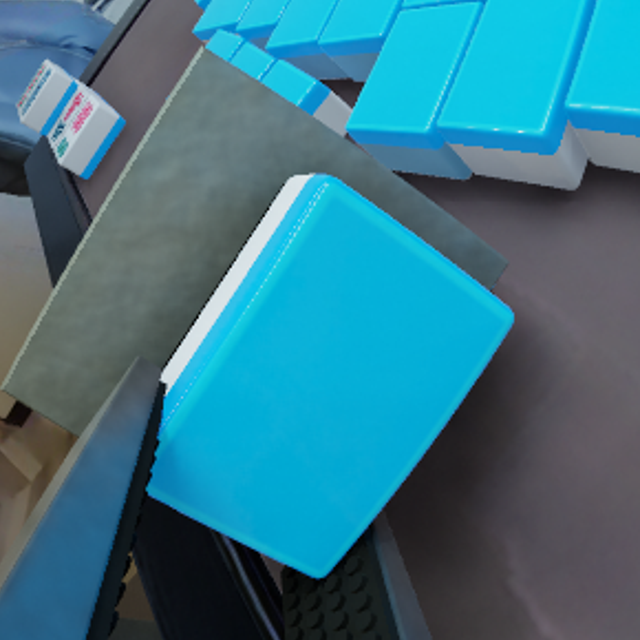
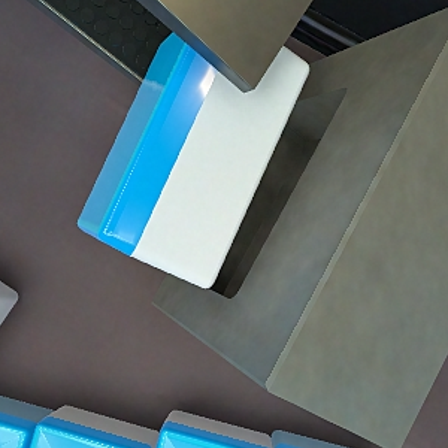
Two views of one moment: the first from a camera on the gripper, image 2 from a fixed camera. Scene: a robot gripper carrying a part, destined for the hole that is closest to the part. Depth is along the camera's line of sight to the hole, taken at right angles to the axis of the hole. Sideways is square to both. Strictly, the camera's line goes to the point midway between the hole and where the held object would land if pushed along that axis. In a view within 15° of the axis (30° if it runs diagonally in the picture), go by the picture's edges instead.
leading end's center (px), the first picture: (297, 353)
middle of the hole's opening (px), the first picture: (295, 349)
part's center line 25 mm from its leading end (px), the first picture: (330, 404)
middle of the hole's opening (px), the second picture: (253, 190)
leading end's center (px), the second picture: (229, 178)
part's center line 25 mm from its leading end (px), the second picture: (133, 124)
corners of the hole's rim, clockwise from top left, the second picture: (268, 110), (350, 85), (233, 300), (176, 273)
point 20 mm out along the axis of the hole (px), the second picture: (186, 143)
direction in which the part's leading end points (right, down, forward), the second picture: [0.82, 0.39, 0.42]
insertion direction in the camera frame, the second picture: [0.77, 0.47, 0.43]
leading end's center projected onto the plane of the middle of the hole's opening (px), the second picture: (253, 195)
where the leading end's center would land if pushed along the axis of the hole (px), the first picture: (293, 340)
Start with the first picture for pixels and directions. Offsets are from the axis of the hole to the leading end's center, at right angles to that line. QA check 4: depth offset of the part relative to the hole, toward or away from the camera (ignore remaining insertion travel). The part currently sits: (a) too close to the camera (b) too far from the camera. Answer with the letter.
a
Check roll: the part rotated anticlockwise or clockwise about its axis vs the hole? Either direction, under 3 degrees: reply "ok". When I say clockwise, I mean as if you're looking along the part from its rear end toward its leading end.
ok
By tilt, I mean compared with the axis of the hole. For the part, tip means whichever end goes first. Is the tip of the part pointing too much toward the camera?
No
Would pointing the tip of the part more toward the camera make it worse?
No
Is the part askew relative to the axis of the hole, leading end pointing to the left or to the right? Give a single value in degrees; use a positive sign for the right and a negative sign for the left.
-4.7
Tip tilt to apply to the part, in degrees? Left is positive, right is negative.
-4.7°
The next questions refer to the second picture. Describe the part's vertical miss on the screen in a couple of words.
Too far down
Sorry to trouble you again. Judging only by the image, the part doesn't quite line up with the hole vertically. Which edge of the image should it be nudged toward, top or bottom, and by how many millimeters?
Top, 0.9 mm
